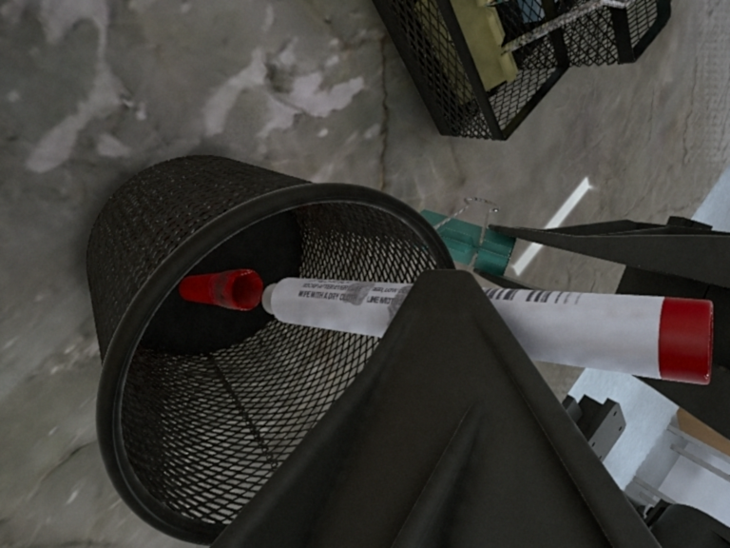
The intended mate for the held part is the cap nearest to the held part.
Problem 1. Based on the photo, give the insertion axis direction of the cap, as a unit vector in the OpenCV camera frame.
[-0.81, 0.01, 0.58]
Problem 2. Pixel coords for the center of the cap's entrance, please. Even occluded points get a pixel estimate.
[247, 289]
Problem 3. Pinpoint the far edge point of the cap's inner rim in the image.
[261, 290]
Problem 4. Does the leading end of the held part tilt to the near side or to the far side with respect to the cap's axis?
far side
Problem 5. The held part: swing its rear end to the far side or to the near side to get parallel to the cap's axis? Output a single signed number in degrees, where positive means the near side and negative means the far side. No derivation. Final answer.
-5
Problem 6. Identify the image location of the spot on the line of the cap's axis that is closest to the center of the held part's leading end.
[260, 289]
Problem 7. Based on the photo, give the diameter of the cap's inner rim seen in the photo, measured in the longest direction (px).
37
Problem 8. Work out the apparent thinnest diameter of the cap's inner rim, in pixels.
29
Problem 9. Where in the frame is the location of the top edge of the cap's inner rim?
[248, 271]
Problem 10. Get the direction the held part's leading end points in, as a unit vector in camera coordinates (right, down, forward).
[-0.76, -0.02, 0.65]
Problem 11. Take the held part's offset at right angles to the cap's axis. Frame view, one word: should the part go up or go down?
up
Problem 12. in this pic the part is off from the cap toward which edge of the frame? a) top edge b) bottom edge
b
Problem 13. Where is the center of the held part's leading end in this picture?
[259, 297]
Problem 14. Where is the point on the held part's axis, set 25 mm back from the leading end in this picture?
[310, 302]
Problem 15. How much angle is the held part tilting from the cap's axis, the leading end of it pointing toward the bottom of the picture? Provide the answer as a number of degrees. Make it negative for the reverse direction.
-2
